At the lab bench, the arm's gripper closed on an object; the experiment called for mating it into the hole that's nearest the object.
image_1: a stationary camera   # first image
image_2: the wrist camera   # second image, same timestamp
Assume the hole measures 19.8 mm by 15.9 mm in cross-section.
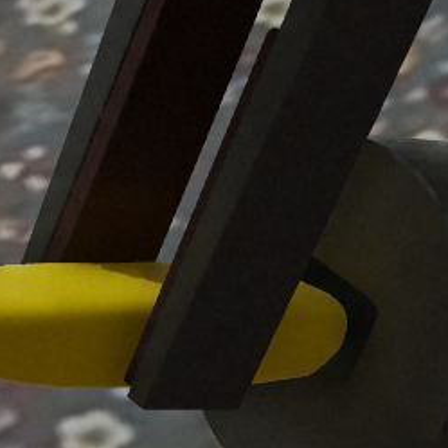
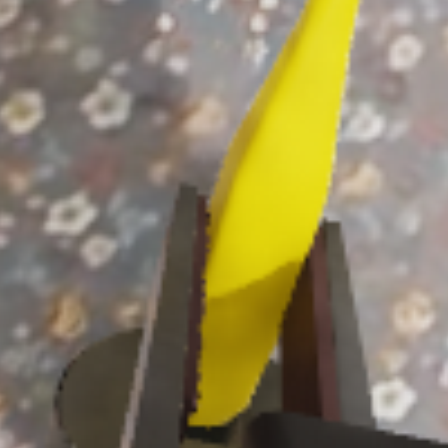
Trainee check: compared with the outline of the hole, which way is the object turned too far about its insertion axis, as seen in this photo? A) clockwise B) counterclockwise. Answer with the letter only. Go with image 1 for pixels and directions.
B
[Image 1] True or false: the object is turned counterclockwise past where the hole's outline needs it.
True
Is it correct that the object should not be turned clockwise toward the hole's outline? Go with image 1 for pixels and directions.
No
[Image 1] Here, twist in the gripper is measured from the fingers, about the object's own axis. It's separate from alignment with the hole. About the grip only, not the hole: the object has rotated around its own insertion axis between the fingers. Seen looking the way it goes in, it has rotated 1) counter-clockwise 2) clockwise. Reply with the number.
1
